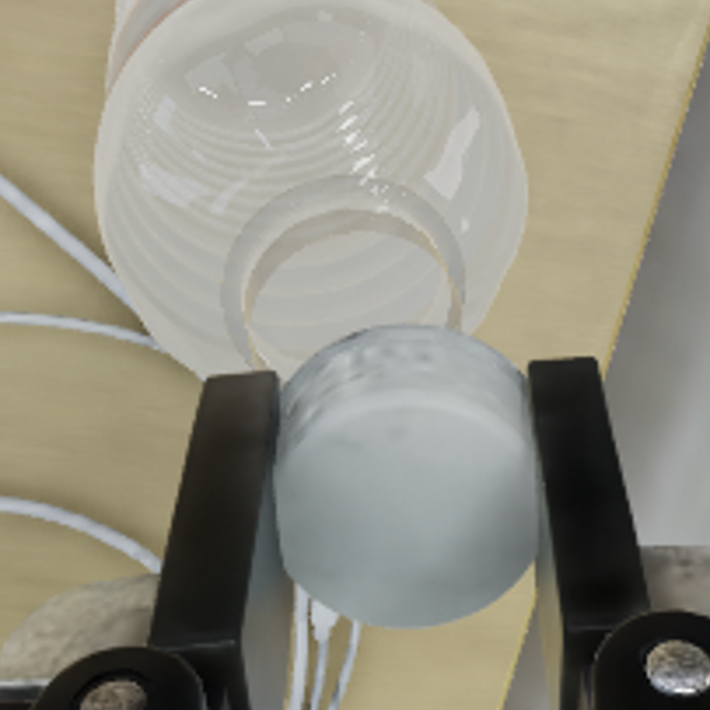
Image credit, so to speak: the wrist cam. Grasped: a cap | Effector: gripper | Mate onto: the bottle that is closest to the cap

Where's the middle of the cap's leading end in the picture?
(407, 449)
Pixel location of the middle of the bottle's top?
(348, 304)
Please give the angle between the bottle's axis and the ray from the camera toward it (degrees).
26 deg
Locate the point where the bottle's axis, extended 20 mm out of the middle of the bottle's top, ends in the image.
(372, 381)
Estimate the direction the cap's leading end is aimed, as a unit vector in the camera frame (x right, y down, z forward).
[-0.05, -0.38, 0.92]
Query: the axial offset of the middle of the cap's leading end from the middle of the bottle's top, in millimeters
31.7 mm
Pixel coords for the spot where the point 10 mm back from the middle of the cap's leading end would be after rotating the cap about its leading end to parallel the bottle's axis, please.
(425, 504)
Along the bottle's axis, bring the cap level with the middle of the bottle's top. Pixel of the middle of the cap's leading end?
(364, 316)
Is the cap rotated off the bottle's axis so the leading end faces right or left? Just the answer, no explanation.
right
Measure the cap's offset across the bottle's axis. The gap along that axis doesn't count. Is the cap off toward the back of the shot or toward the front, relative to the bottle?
Toward the back
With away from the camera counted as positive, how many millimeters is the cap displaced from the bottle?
2.2 mm
